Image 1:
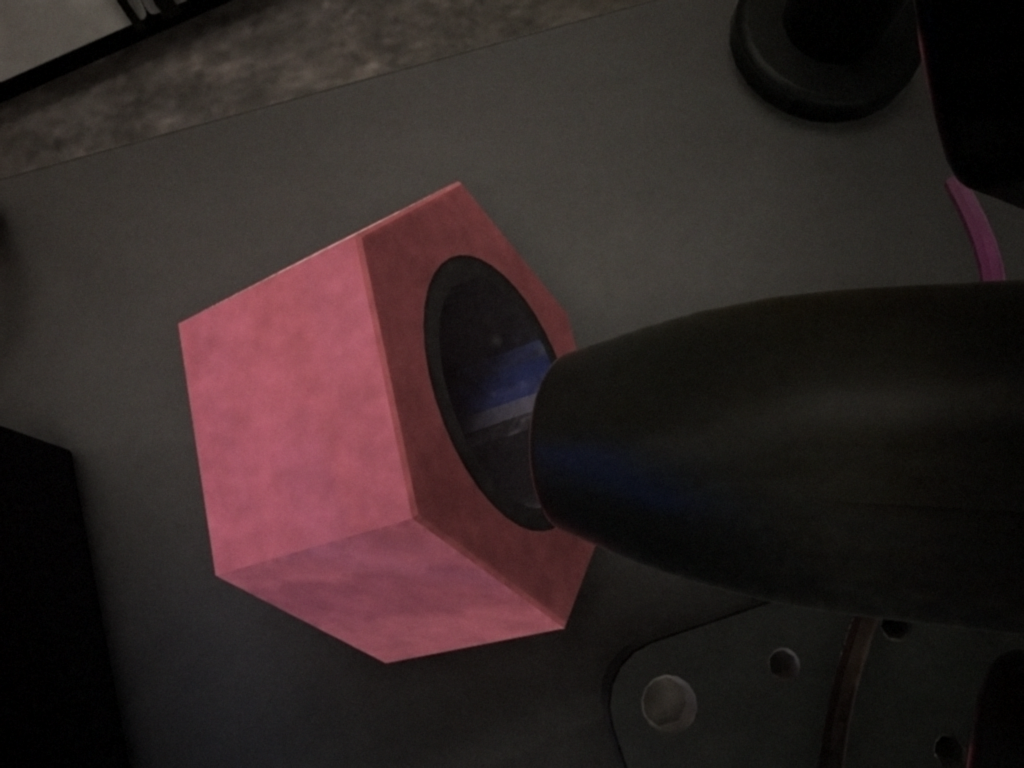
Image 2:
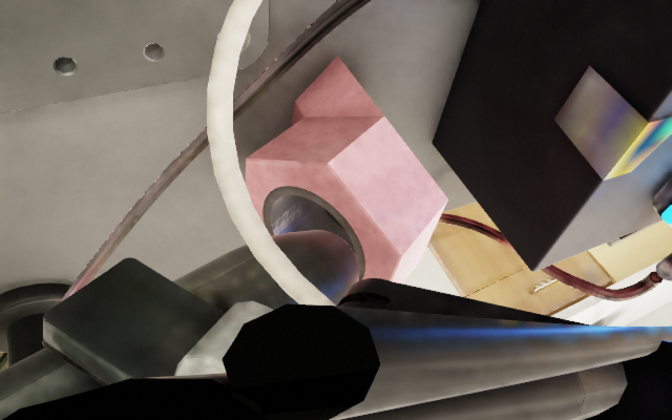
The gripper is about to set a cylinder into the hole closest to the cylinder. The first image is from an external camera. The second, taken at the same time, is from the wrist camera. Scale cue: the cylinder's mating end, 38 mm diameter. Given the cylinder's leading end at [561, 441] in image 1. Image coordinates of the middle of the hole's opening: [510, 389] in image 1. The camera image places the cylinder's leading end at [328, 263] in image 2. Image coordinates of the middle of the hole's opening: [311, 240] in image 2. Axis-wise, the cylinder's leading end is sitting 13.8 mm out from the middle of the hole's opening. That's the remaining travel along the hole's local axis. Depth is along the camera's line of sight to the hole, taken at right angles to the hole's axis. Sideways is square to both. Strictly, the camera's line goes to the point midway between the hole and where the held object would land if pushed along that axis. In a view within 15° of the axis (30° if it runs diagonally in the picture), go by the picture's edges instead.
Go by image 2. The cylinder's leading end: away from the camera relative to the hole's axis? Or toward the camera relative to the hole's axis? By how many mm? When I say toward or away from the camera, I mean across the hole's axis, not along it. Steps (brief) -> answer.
Image 2: leading end at [328, 263], hole at [311, 240]
Image 1: leading end at [561, 441], hole at [510, 389]
Let g be the gap along the axis, d the offset away from image 2's camera, and s the offset to the right in image 2
s ≈ 10.1 mm
In image 2 it looks 1.1 mm out along the axis: 0.82 g + 0.57 d - 0.02 s = 1.1
In image 1 it looks 9.4 mm across the axis (down is positive): -0.84 d - 0.55 s = 9.4
Solving: g = 14.0 mm, d = -17.8 mm
Answer: Toward, 17.8 mm
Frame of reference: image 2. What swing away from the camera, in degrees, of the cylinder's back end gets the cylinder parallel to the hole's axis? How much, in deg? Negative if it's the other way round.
16
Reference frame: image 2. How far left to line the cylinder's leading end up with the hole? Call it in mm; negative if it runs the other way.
10.1
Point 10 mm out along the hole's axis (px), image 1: [562, 371]
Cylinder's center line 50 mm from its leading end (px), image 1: [960, 454]
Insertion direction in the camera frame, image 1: [-0.85, 0.30, 0.44]
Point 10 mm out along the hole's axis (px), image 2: [295, 256]
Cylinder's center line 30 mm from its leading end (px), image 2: [275, 303]
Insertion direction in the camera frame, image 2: [0.56, -0.54, 0.63]
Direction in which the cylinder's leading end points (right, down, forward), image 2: [0.51, -0.30, 0.81]
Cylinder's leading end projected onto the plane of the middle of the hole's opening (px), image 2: [351, 240]
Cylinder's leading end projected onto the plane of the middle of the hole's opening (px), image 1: [481, 466]
